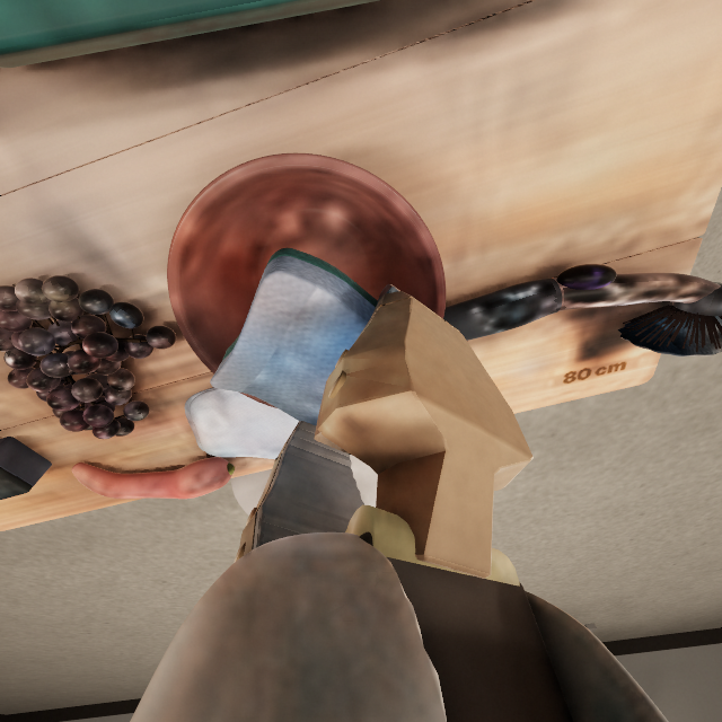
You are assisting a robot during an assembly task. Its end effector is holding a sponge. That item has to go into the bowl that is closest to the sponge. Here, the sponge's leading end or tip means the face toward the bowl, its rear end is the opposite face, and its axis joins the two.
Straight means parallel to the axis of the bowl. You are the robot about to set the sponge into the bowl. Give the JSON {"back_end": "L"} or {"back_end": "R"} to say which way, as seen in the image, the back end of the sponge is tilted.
{"back_end": "R"}
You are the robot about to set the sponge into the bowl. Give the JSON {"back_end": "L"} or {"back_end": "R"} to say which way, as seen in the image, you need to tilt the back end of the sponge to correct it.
{"back_end": "L"}
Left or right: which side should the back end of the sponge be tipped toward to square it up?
Left
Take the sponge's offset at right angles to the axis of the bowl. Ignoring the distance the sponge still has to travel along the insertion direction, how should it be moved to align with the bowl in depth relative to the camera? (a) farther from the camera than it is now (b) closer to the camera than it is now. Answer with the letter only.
b
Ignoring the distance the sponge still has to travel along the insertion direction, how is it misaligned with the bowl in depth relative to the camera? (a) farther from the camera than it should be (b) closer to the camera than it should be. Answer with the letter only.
a
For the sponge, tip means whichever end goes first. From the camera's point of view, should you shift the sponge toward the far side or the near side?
The near side
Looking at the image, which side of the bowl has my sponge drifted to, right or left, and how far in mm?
Right, 24.0 mm
